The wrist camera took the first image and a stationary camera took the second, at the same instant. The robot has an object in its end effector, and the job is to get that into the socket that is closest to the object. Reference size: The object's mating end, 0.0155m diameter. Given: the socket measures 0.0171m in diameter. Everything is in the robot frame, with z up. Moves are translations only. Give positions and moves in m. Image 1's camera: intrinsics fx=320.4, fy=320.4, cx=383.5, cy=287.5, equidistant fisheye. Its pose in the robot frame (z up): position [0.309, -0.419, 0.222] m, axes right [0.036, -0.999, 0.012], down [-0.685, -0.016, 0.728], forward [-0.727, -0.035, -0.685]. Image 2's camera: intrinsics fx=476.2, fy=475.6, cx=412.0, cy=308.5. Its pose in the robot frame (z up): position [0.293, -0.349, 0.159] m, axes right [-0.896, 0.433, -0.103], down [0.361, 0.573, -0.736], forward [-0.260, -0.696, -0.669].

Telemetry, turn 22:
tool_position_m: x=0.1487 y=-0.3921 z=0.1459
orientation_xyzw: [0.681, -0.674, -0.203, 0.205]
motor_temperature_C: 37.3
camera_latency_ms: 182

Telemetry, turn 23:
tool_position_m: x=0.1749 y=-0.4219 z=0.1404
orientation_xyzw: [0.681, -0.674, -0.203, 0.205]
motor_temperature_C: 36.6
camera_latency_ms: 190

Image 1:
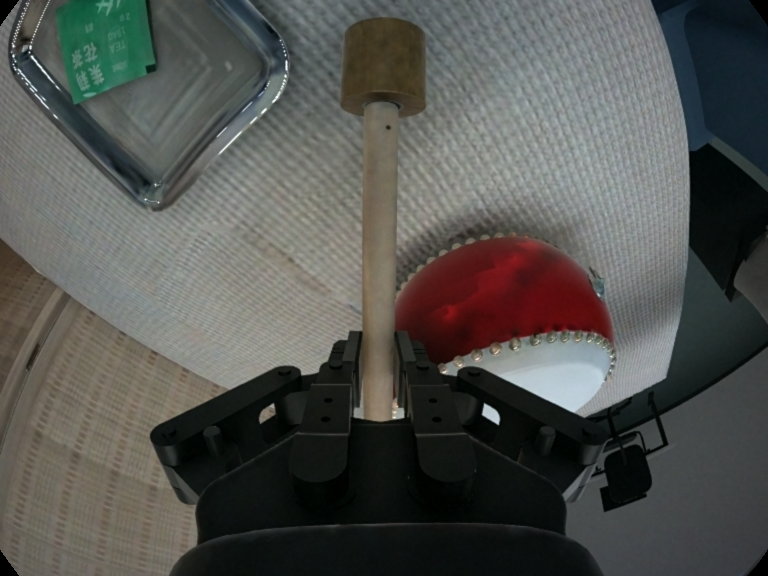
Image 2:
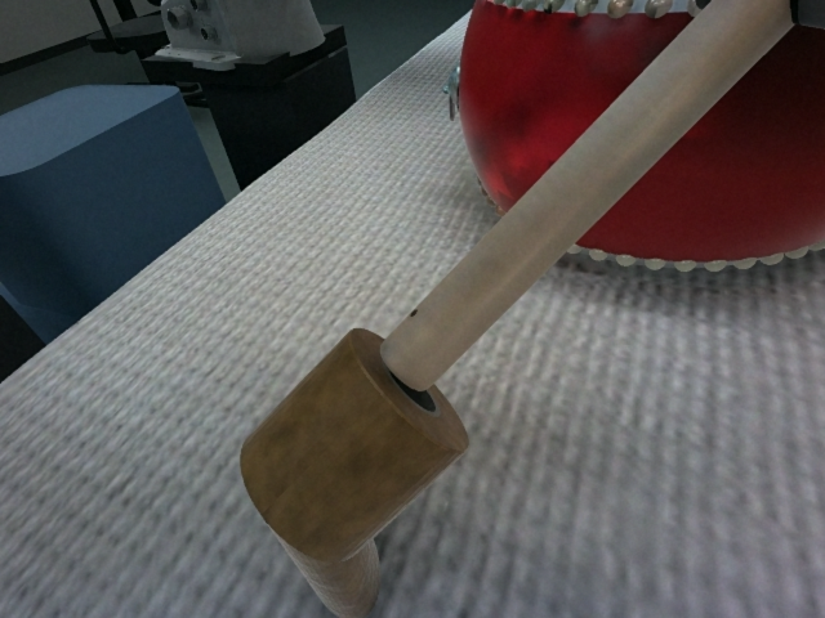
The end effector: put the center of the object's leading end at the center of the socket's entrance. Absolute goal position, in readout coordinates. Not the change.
x=0.1722 y=-0.4228 z=0.1323
